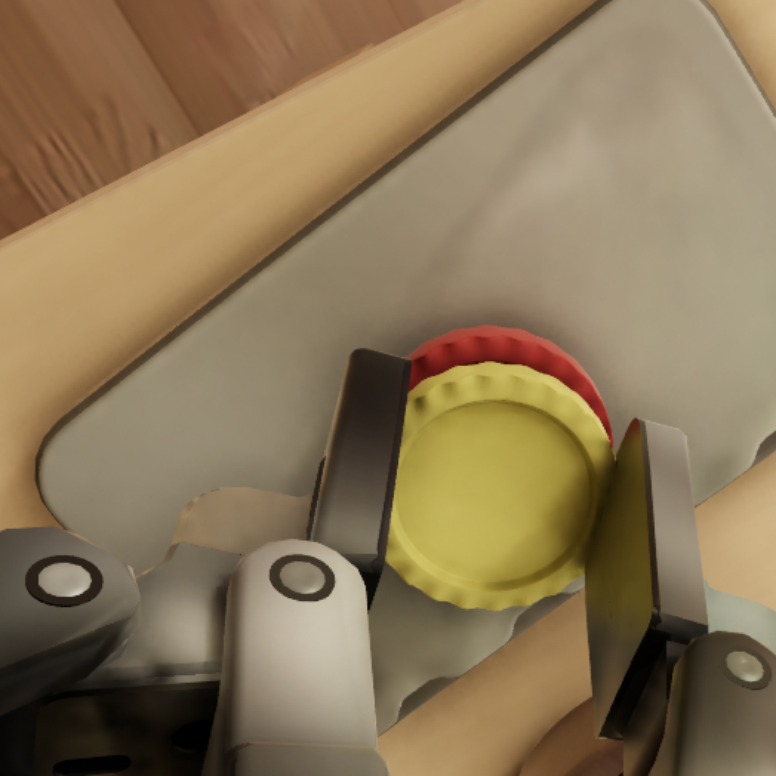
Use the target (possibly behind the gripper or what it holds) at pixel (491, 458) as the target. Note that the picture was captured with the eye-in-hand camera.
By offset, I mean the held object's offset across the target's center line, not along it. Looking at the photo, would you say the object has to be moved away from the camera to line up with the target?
No
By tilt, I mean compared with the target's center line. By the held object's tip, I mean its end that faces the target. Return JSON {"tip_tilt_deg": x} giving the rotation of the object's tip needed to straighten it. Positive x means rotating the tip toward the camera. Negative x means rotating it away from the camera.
{"tip_tilt_deg": -2}
